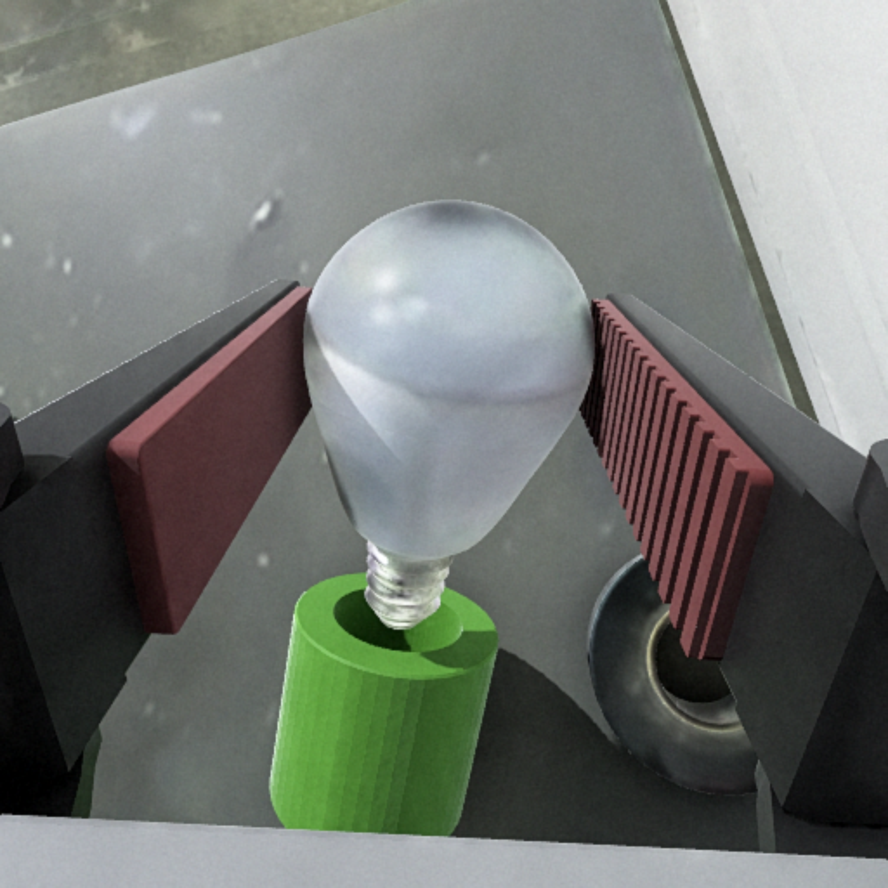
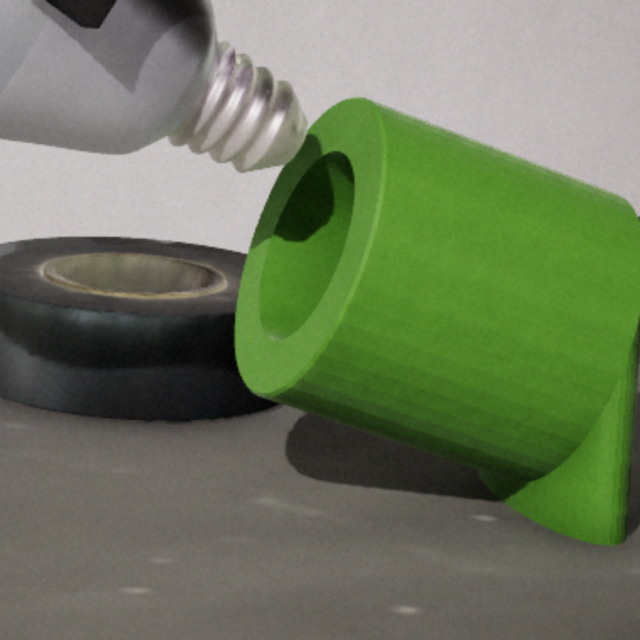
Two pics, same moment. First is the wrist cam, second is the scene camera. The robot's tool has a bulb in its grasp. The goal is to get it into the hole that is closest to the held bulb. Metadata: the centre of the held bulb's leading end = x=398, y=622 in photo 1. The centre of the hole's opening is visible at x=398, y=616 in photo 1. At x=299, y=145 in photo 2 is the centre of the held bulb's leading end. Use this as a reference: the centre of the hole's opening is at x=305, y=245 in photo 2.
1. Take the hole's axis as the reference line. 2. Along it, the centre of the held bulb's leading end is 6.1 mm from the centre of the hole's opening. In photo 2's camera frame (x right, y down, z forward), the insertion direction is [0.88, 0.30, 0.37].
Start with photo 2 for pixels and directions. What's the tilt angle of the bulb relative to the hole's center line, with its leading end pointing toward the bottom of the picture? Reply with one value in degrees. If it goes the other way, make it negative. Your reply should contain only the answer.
8
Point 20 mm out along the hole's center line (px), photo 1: x=412, y=540
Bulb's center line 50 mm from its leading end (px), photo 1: x=435, y=407
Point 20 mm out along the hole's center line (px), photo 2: x=192, y=204
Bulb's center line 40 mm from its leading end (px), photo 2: x=82, y=27
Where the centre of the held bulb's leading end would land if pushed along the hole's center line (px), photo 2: x=333, y=158
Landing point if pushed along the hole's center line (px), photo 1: x=393, y=647
